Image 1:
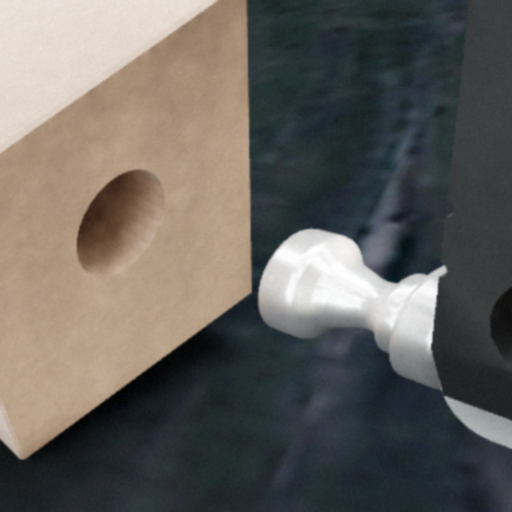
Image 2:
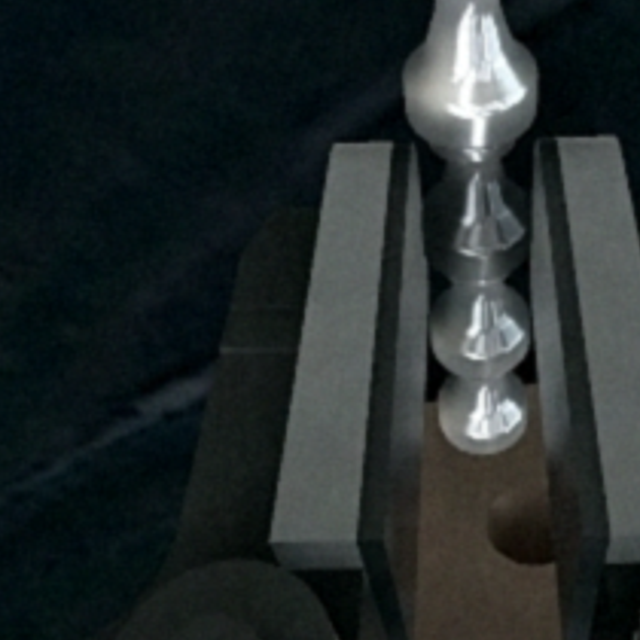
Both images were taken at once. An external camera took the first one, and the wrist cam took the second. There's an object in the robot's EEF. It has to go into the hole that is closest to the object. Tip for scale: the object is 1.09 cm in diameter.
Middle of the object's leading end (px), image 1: (293, 279)
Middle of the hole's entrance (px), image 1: (121, 225)
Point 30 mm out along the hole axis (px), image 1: (309, 343)
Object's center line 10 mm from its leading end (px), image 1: (371, 303)
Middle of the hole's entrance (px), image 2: (533, 523)
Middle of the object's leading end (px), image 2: (483, 417)
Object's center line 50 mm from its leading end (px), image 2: (471, 97)
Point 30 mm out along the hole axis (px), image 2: (537, 364)
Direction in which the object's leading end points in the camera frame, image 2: [0.03, 0.67, 0.75]
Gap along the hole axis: 21.4 mm
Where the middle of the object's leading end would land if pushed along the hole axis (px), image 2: (486, 525)
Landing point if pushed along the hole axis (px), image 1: (163, 204)
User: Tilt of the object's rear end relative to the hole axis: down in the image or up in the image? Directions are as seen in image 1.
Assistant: Up
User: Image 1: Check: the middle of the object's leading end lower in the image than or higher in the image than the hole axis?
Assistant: Higher
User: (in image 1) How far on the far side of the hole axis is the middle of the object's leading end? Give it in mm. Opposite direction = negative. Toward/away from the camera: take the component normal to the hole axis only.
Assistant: 4.9
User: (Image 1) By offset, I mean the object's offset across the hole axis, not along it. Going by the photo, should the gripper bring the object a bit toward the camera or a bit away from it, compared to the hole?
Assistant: A bit toward the camera, 4.9 mm.
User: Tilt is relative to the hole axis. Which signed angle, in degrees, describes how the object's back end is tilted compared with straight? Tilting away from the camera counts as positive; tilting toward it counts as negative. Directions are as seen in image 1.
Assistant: -8°
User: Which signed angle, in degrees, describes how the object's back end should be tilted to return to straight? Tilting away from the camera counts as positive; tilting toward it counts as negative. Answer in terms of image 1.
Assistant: +8°
